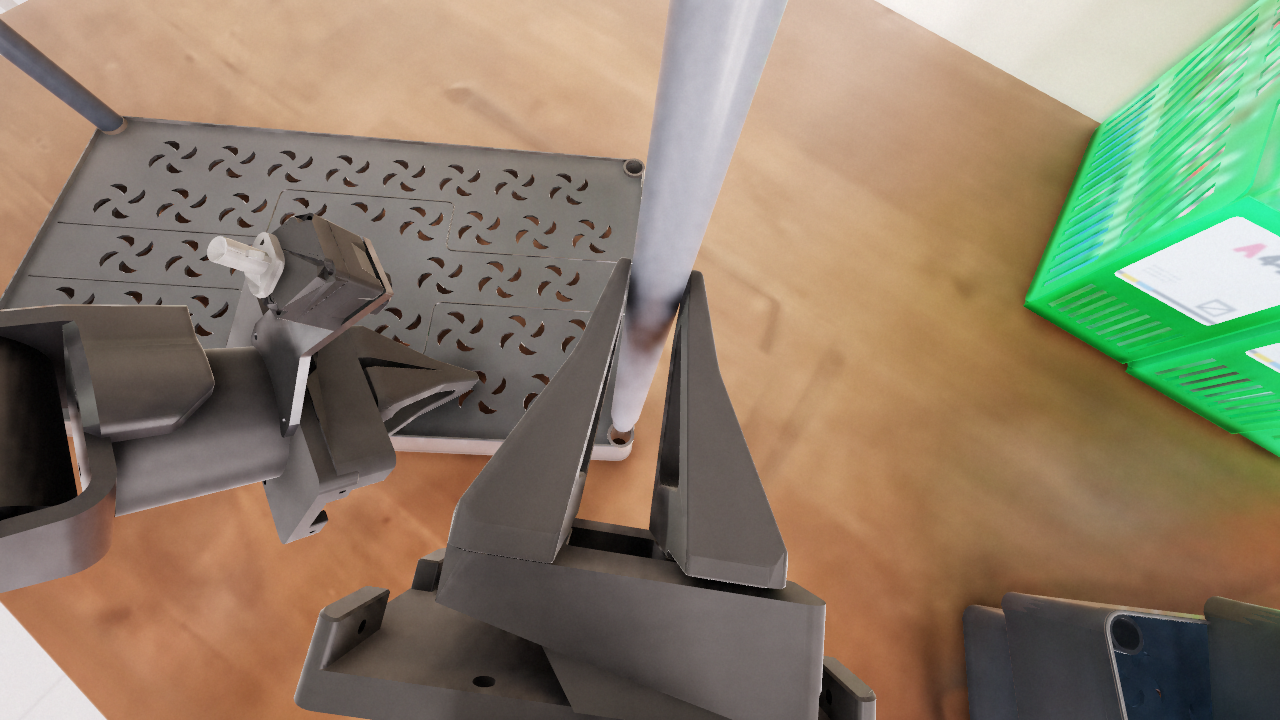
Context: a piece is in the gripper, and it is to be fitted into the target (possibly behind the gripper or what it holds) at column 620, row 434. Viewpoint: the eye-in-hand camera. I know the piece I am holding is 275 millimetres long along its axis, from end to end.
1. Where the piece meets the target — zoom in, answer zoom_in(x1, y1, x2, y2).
zoom_in(560, 390, 660, 490)
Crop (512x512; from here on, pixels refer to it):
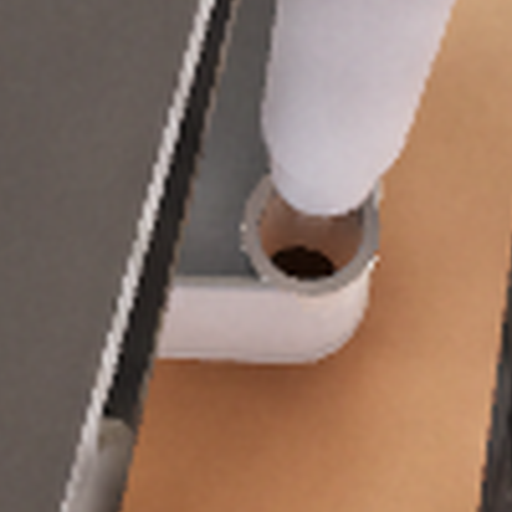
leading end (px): (323, 162)
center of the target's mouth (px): (311, 226)
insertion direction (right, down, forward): [-0.08, 0.32, 0.94]
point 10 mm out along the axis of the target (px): (314, 212)
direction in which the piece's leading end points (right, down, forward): [-0.10, 0.40, 0.91]
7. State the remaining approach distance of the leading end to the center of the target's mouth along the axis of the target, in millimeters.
Can't tell exactly from nearly end-on: about 1 to 29 mm. A look from the side would settle it.
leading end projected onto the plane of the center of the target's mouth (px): (319, 182)
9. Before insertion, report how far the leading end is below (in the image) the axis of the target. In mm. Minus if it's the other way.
-5
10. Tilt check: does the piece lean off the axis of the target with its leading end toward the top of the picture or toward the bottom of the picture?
down
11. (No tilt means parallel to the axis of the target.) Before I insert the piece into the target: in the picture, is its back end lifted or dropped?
Lifted
